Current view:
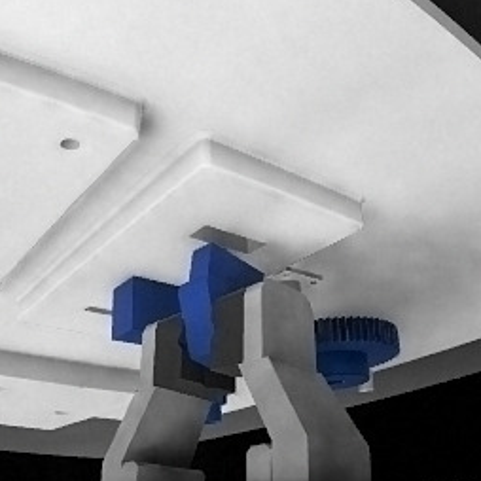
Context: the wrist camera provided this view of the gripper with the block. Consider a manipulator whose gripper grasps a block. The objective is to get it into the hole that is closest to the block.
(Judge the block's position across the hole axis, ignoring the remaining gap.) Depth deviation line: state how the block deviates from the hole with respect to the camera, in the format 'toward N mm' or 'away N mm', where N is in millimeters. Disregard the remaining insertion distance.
toward 4 mm

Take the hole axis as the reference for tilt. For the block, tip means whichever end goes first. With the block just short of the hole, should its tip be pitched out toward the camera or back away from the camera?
Out toward the camera

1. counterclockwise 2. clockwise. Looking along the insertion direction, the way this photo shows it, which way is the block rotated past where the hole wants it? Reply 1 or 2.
2

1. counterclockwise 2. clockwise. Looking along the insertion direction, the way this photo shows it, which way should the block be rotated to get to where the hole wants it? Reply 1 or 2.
1

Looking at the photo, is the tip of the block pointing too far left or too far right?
It's pointing too far right.
